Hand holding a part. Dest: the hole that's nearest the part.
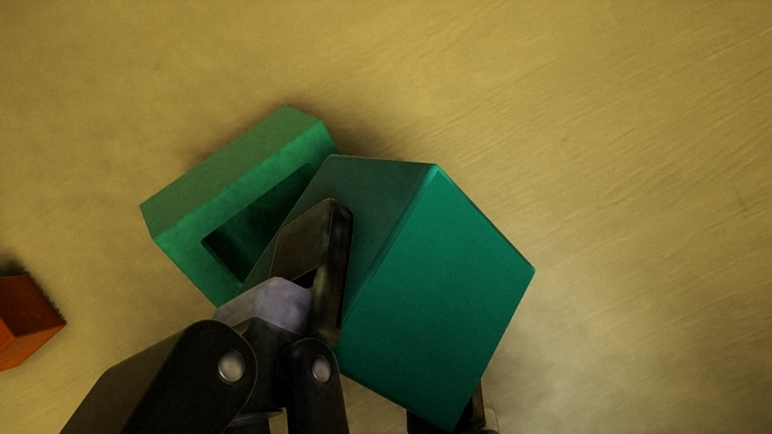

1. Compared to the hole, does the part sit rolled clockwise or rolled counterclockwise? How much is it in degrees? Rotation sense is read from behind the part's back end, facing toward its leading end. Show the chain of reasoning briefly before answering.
Across its leading end, its midline runs from (297, 332) to (381, 199)
Matched to the hole, that would run from (282, 320) to (393, 213)
So it's rolled about 16° counterclockwise
So: counterclockwise, 16 deg
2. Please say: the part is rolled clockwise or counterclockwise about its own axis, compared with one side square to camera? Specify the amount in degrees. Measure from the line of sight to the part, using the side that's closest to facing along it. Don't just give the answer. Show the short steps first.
Across its leading end, its midline runs from (297, 332) to (381, 199)
Square to the camera, that would run from (308, 337) to (372, 192)
So it's rolled about 10° clockwise
So: clockwise, 10 deg
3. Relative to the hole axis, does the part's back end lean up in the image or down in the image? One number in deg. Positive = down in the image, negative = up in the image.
-9
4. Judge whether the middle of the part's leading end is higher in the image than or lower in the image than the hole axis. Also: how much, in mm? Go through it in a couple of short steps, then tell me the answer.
Leading end at (341, 263), hole at (290, 246)
Gap along the axis ≈ 51.9 mm
Pushed straight in, it lands at (284, 212)
Its miss has a component of 34.9 px up in the image
Scale that way ≈ 2.25 px/mm
Offset = 34.9 / 2.25 = 15.5 mm
So: higher, 15.5 mm
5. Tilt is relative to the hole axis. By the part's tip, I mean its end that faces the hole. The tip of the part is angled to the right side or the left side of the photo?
It is angled to the left side.
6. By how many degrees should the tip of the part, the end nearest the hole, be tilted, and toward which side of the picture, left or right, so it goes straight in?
6° to the right
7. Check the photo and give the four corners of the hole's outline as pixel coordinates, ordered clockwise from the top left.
(198, 241), (308, 161), (365, 251), (273, 326)
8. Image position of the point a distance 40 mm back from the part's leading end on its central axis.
(422, 298)
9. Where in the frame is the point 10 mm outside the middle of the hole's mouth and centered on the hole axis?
(299, 256)
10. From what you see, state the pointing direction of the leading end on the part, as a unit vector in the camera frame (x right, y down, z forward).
[-0.59, -0.15, 0.79]
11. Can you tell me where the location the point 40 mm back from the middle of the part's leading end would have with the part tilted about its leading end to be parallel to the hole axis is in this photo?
(409, 325)
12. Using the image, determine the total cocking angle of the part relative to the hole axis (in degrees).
11 deg
